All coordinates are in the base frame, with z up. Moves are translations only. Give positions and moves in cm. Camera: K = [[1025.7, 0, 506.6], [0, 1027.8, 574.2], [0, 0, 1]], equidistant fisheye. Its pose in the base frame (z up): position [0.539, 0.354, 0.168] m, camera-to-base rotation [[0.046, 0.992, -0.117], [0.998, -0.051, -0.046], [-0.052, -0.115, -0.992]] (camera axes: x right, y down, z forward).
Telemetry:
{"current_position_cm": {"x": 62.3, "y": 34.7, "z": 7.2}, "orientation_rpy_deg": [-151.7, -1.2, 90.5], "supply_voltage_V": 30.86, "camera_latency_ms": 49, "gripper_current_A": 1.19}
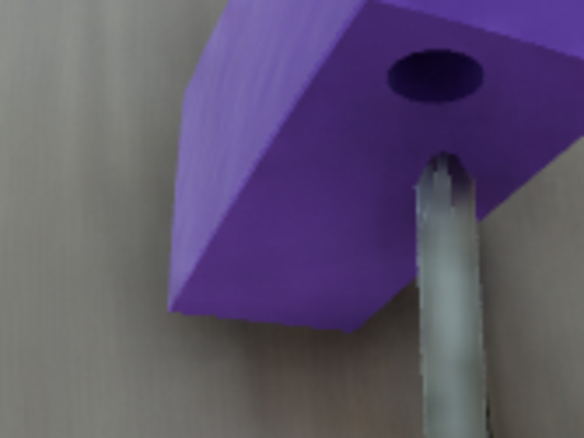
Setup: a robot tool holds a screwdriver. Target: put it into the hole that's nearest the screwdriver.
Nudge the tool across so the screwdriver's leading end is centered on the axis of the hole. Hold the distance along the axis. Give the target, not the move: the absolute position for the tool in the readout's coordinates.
{"x": 62.3, "y": 34.7, "z": 7.9}
